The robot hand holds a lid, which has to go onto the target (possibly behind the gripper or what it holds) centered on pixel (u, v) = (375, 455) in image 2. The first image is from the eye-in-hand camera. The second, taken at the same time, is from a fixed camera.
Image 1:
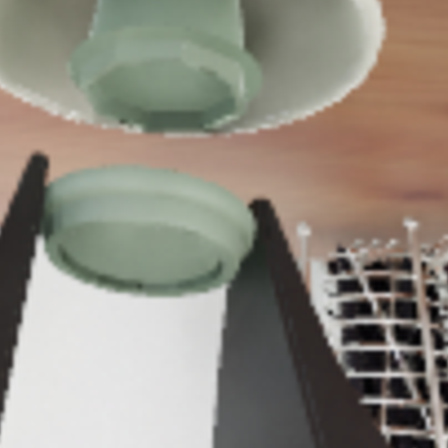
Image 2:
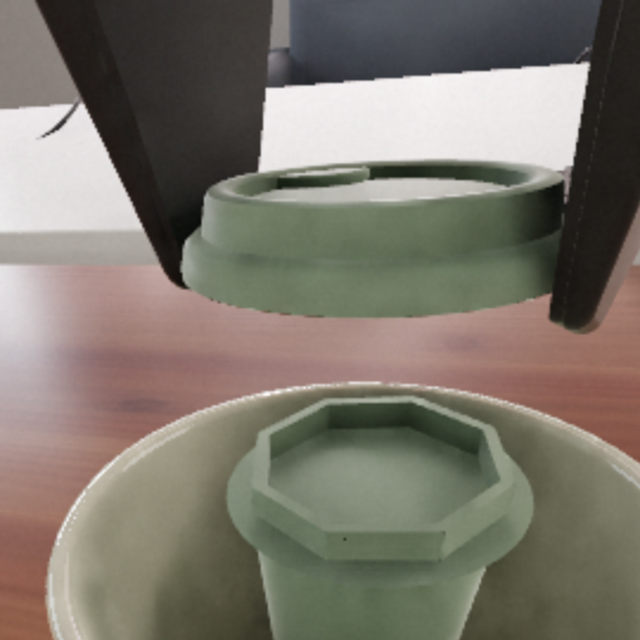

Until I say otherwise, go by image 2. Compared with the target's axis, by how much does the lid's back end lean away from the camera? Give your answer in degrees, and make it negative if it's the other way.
6
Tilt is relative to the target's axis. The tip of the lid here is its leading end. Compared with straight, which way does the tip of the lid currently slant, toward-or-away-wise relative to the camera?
Toward the camera
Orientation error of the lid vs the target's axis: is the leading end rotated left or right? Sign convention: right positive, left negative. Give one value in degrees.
-1
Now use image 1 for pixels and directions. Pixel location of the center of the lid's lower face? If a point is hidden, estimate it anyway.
(142, 218)
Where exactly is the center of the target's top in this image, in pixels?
(162, 98)
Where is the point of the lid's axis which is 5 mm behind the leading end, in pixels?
(140, 248)
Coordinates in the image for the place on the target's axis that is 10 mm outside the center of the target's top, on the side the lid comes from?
(158, 151)
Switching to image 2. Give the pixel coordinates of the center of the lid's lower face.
(369, 265)
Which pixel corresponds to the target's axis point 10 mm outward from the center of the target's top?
(381, 375)
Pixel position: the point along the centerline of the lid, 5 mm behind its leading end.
(373, 206)
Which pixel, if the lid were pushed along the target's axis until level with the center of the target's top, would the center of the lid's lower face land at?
(357, 456)
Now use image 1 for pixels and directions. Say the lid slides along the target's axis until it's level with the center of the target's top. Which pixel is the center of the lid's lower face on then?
(151, 99)
